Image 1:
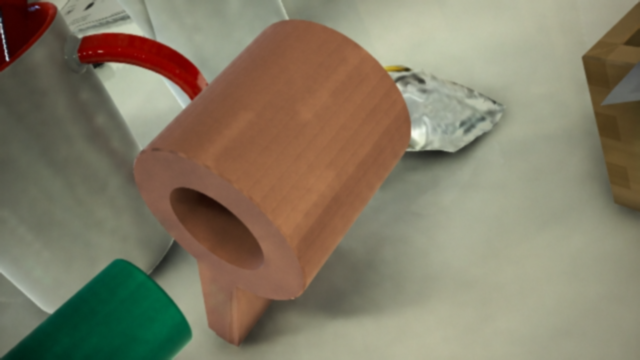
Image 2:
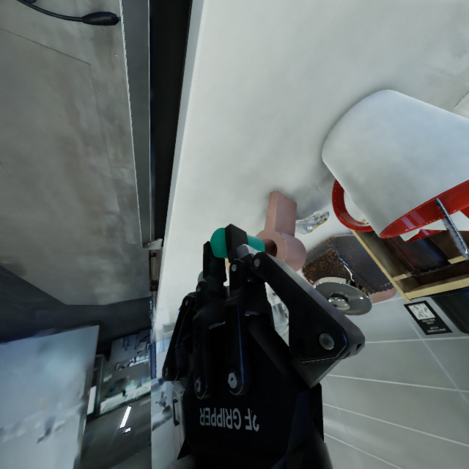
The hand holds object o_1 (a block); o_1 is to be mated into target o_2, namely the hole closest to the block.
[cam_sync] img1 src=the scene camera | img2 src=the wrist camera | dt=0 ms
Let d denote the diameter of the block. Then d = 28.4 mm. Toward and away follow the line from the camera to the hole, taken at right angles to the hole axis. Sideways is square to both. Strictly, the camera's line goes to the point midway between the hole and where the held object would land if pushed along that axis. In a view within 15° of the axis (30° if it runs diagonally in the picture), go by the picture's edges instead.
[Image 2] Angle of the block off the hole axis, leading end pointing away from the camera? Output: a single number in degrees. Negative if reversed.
6.9
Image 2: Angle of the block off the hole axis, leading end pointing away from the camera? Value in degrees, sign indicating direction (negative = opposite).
6.9
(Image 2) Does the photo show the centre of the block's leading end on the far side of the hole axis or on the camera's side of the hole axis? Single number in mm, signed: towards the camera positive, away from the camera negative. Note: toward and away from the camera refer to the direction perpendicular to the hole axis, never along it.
0.4
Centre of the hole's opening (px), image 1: (216, 230)
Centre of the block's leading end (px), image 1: (154, 298)
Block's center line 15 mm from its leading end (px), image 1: (109, 341)
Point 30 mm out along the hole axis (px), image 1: (143, 315)
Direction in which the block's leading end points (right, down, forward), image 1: [0.63, -0.61, 0.48]
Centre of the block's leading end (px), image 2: (254, 248)
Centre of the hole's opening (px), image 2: (266, 250)
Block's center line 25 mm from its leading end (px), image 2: (242, 246)
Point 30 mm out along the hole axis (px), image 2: (252, 247)
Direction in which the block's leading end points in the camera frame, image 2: [0.62, 0.16, 0.76]
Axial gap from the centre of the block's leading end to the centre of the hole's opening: 25.1 mm
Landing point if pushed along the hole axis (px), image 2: (266, 250)
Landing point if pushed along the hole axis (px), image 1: (215, 228)
